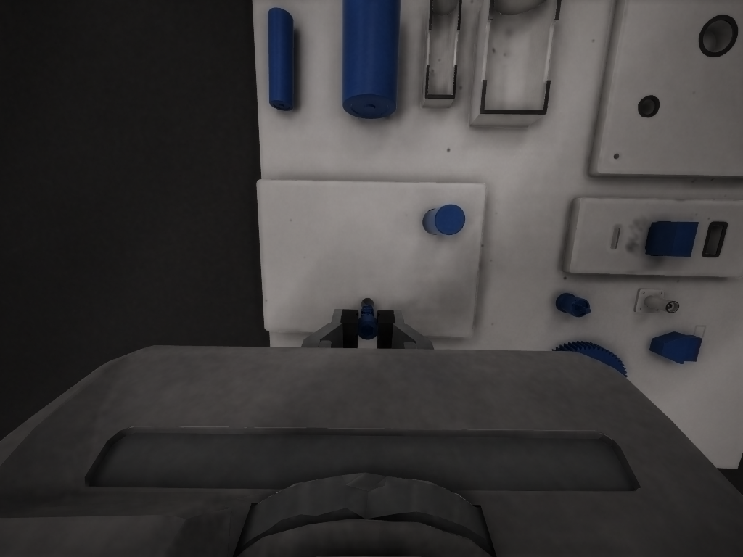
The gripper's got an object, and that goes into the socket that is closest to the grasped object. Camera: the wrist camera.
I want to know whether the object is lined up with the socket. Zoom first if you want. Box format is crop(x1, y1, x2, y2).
crop(320, 250, 420, 350)
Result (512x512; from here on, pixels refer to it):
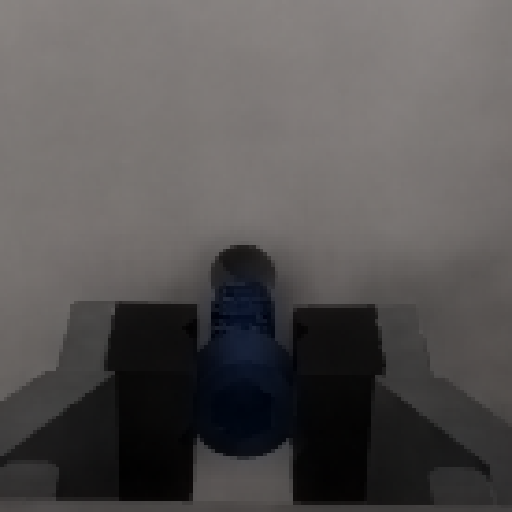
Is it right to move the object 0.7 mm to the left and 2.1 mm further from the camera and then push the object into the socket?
No. That move goes the wrong way. Tilt the object's back end 4.0 deg to the left and 6.7 deg nearer to the camera, pivoting on its leading end. Shift the object 0.7 mm to the left and 2.1 mm nearer to the camera. Then slide it straight in.
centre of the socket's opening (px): (243, 276)
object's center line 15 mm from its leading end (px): (243, 356)
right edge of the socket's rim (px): (275, 281)
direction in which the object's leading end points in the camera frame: [-0.02, -0.31, 0.95]
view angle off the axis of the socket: 16.4 deg
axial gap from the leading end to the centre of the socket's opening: 6.4 mm
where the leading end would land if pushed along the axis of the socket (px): (245, 291)
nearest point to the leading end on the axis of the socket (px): (240, 290)
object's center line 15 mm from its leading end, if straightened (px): (237, 342)
